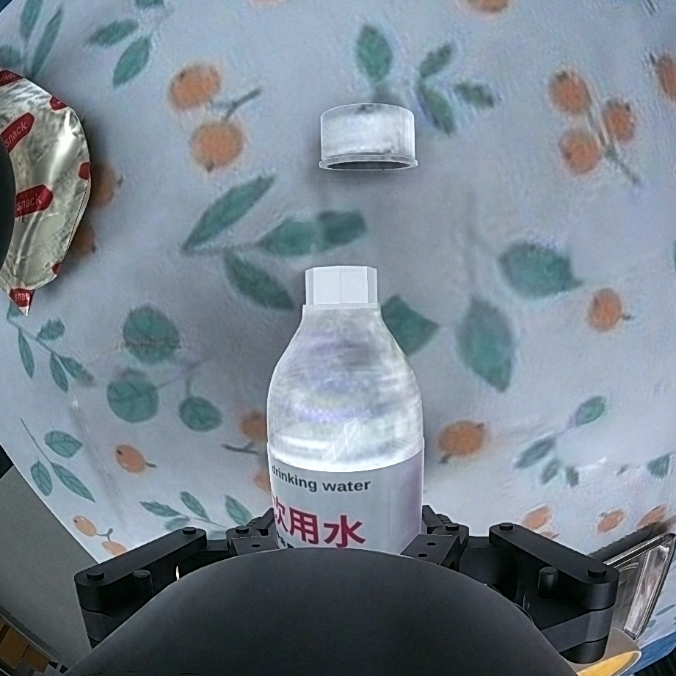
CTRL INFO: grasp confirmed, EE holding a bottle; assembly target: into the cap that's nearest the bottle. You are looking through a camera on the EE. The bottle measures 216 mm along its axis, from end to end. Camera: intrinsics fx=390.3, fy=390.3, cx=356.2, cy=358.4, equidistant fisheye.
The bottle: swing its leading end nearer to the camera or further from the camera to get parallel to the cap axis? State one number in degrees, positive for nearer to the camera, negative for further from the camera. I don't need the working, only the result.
14.3

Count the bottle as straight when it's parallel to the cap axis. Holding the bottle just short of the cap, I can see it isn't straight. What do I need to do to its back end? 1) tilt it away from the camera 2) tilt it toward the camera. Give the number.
1

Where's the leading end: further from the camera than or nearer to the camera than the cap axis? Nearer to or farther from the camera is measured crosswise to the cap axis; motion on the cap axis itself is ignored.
further

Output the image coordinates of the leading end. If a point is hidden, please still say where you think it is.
[340, 269]

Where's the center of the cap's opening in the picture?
[368, 165]

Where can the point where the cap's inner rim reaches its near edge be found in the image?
[370, 160]

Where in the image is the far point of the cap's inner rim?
[367, 169]

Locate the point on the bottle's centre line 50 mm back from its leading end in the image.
[344, 406]

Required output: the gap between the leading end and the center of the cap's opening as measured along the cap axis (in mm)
36.0 mm

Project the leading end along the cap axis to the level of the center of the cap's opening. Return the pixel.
[338, 169]

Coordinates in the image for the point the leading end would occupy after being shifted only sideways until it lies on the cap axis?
[370, 272]

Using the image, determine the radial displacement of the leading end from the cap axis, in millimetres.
13.5 mm
